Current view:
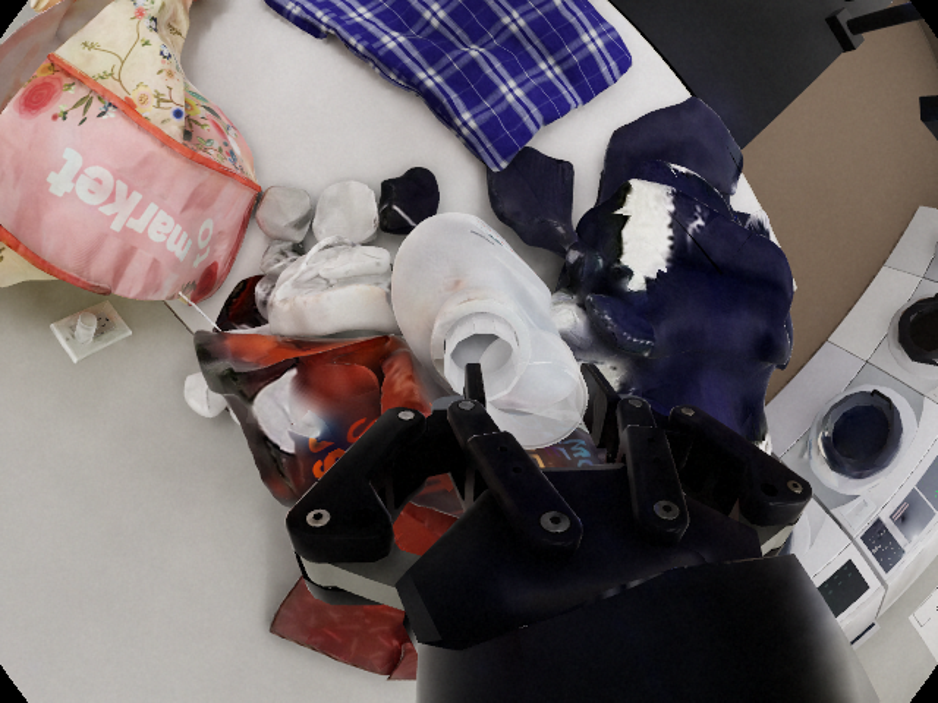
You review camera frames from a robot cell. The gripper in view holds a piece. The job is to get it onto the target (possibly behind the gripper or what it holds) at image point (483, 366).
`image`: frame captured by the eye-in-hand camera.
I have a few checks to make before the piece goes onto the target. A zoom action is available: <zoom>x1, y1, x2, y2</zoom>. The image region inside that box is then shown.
<zoom>390, 230, 670, 510</zoom>
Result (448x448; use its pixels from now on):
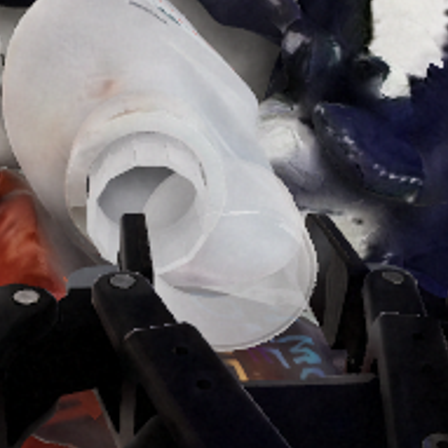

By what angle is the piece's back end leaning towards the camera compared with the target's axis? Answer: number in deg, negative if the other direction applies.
-6

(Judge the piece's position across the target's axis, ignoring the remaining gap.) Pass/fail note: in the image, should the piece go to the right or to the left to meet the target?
To the left

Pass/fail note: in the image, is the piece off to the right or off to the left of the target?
Off to the right

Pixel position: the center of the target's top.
(149, 219)

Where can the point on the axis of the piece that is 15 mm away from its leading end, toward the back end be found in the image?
(227, 261)

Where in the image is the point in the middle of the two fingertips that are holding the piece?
(221, 240)

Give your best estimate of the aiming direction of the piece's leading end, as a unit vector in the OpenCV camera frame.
[-0.02, -0.45, 0.89]

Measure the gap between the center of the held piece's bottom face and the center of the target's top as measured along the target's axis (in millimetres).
22

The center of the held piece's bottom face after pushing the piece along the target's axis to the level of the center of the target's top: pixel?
(209, 204)
